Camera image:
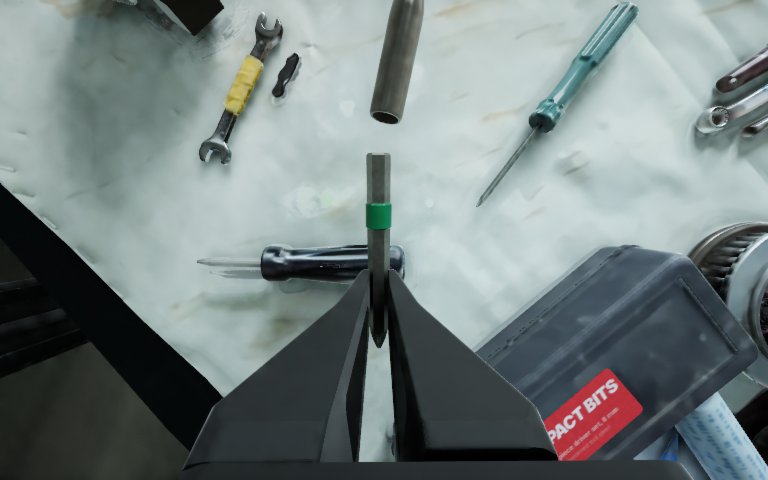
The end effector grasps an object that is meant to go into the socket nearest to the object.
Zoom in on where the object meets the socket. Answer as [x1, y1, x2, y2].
[300, 40, 470, 210]
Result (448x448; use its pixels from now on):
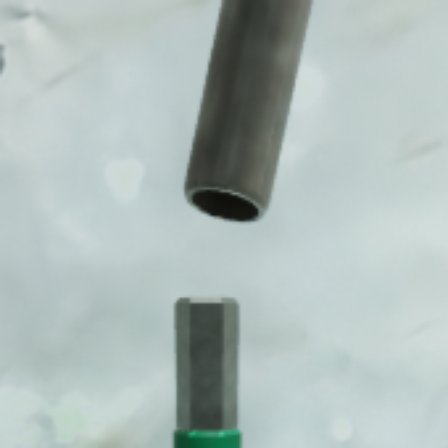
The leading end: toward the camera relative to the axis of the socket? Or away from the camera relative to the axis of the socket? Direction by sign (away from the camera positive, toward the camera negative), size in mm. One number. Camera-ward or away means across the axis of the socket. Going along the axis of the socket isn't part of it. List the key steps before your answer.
Leading end at (206, 298), socket at (224, 205)
Gap along the axis ≈ 13.1 mm
Pushed straight in, it lands at (226, 205)
Its miss has a component of 0.2 px toward the camera
Scale that way ≈ 2.62 px/mm
Offset = 0.2 / 2.62 = 0.1 mm
So: -0.1
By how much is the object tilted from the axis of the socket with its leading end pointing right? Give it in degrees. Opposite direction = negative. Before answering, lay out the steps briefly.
Leading end at (206, 298)
20 mm back along its center line: (207, 438)
If it were straight, that would be at (178, 436)
The difference has a component of 29.4 px right
At about 6.83 px/mm, that's 29.4 / 6.83 = 4.3 mm
Its rear end leans asin(4.3 / 20) = 12° that way, so its leading end points left
So: -12
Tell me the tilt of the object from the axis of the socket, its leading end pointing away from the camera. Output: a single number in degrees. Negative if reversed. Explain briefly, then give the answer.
If it were straight, the object would be seen about 77° from end-on
It's seen about 87° from end-on
Its rear end leans 87 - 77 = 10° away from the camera, so its leading end points toward the camera
So: -10
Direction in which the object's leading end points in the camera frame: [0.00, -0.97, -0.25]
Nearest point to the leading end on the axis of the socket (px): (205, 298)
